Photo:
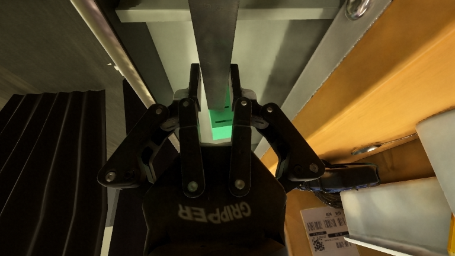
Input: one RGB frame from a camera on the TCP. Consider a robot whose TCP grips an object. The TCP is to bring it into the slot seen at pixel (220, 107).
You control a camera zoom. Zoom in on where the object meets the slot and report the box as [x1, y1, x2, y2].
[170, 40, 270, 140]
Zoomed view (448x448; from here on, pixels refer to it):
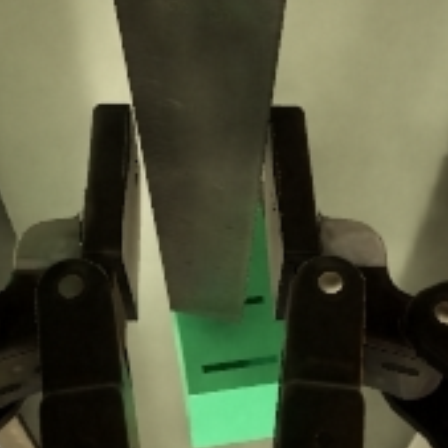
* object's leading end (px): [206, 316]
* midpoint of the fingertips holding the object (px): [202, 139]
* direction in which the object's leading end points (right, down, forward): [-0.06, 0.20, 0.98]
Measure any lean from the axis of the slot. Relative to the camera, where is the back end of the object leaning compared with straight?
Toward the camera
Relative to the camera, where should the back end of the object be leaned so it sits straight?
Away from the camera
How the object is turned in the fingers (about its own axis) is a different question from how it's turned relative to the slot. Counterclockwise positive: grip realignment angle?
+12.4°
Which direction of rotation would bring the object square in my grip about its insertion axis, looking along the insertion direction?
Counterclockwise
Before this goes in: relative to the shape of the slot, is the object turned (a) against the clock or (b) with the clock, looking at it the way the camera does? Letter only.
b
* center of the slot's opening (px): [228, 303]
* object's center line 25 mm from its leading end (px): [205, 293]
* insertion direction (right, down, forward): [-0.05, 0.45, 0.89]
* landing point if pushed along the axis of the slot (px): [206, 333]
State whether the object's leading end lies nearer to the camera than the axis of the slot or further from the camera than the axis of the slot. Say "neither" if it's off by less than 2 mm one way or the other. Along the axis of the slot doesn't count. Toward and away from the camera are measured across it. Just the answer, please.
nearer
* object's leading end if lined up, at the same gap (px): [228, 286]
